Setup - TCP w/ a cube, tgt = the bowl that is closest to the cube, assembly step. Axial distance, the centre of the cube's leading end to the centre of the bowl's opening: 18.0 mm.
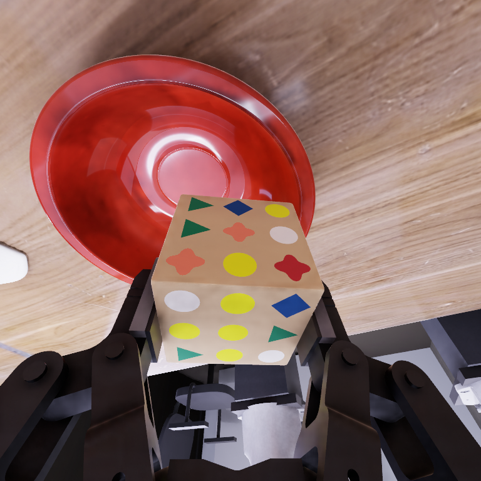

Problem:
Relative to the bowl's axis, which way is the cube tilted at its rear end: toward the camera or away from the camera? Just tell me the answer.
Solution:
toward
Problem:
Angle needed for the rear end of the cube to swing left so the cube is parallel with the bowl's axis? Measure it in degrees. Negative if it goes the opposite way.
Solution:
0
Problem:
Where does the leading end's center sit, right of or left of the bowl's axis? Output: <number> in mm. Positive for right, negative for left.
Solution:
31.8
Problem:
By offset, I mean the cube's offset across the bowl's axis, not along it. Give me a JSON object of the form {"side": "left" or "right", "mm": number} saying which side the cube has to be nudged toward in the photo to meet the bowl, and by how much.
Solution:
{"side": "left", "mm": 31.8}
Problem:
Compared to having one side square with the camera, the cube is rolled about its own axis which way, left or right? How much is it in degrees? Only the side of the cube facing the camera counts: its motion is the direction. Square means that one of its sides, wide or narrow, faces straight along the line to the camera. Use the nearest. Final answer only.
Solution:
right, 5°
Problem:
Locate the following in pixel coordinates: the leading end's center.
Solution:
(233, 241)
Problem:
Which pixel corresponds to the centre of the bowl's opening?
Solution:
(181, 221)
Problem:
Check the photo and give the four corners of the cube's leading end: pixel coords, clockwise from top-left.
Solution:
(180, 193), (292, 202), (272, 276), (185, 272)
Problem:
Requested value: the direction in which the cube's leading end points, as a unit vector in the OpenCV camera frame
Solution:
[-0.02, -0.63, 0.77]
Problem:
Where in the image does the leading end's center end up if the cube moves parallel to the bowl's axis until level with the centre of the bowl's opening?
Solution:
(233, 221)
